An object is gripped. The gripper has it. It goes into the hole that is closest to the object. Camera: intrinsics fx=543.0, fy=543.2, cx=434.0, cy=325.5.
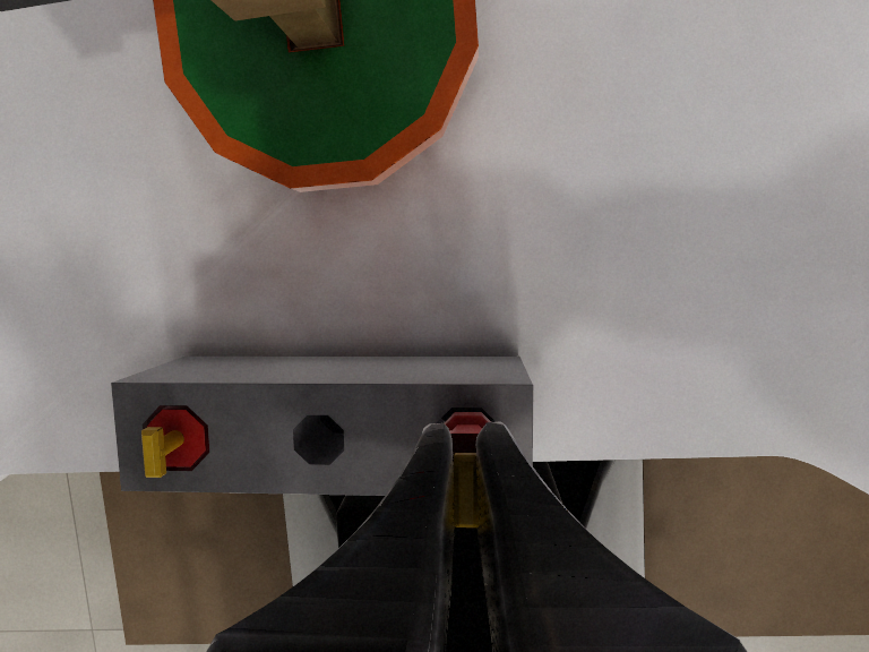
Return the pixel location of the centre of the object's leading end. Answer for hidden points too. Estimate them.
(468, 443)
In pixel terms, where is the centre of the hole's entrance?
(466, 441)
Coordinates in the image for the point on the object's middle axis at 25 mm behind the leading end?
(467, 461)
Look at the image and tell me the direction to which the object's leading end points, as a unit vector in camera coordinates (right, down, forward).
[0.07, 0.04, 1.00]
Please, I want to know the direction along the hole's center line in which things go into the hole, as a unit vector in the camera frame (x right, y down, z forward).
[0.07, -0.13, 0.99]
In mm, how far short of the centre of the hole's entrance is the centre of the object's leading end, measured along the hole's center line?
3.1 mm
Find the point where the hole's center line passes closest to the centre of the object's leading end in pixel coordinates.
(466, 445)
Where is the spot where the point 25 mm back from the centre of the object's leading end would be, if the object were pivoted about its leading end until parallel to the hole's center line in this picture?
(468, 477)
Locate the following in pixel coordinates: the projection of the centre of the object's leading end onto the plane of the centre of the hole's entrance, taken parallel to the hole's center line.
(468, 440)
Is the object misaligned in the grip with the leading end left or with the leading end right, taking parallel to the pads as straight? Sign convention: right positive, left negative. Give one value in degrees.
1
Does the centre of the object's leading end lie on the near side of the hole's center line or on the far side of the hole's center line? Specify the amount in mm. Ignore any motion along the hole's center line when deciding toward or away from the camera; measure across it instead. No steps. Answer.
Near side, 0.6 mm
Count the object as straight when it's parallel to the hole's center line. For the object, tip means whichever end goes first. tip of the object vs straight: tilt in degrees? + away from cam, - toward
+10°
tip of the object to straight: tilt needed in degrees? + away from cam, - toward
-10°
